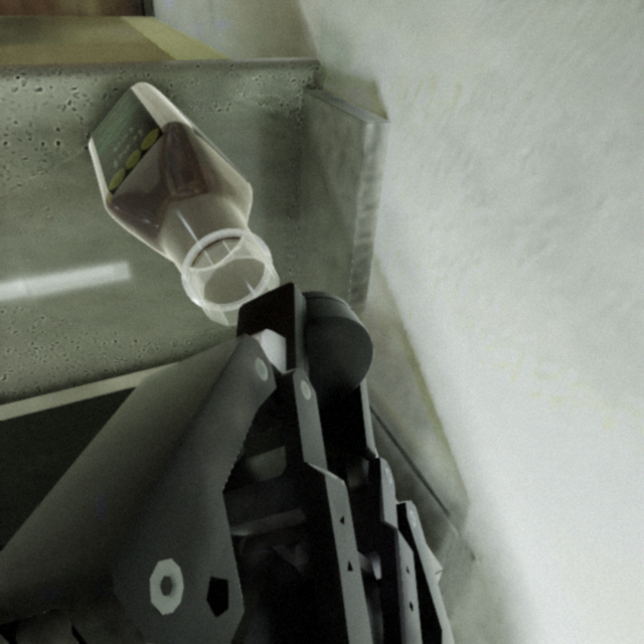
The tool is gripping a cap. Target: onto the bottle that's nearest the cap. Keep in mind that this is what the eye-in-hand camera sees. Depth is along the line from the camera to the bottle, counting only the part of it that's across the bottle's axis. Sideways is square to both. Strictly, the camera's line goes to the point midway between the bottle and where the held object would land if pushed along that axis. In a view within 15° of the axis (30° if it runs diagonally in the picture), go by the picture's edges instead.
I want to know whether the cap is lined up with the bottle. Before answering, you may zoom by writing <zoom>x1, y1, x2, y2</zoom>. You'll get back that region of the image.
<zoom>150, 230, 410, 490</zoom>
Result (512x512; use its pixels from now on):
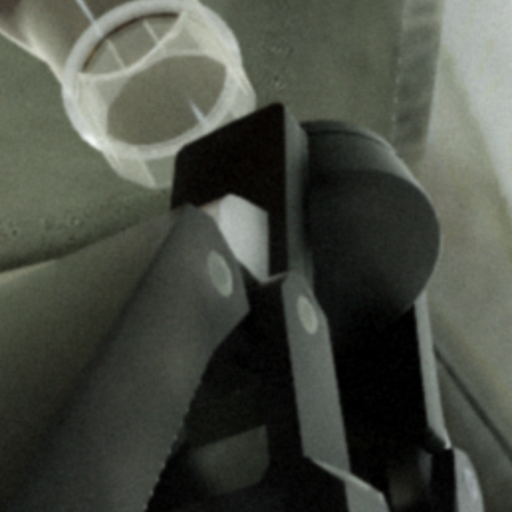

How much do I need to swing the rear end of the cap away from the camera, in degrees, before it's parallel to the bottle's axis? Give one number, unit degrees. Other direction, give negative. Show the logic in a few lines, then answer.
Leading end at [303, 211]
10 mm back along its center line: [321, 244]
If it were straight, that would be at [327, 245]
The difference has a component of 4.0 px towards the camera
At about 3.93 px/mm, that's 4.0 / 3.93 = 1.0 mm
Its rear end leans asin(1.0 / 10) = 6° that way, so its leading end points away from the camera
So: +6

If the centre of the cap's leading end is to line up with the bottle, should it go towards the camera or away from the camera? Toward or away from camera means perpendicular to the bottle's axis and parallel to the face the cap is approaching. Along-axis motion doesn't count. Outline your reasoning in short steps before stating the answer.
Leading end at [303, 211], bottle at [179, 121]
Gap along the axis ≈ 36.6 mm
Pushed straight on, it lands at [231, 109]
Its miss has a component of 17.4 px away from the camera
Scale that way ≈ 3.92 px/mm
Offset = 17.4 / 3.92 = 4.4 mm
So: Towards

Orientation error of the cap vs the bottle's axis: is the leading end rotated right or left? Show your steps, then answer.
Leading end at [303, 211]
10 mm back along its center line: [321, 244]
If it were straight, that would be at [327, 245]
The difference has a component of 4.2 px left
At about 5.84 px/mm, that's 4.2 / 5.84 = 0.7 mm
Its rear end leans asin(0.7 / 10) = 4° that way, so its leading end points right
So: Right

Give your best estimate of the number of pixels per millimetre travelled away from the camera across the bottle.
4.0

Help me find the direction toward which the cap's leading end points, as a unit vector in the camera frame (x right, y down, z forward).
[-0.34, -0.53, 0.78]

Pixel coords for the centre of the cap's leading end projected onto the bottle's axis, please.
[245, 228]

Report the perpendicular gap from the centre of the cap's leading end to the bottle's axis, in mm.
11.1 mm

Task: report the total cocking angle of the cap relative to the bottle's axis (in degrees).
7°
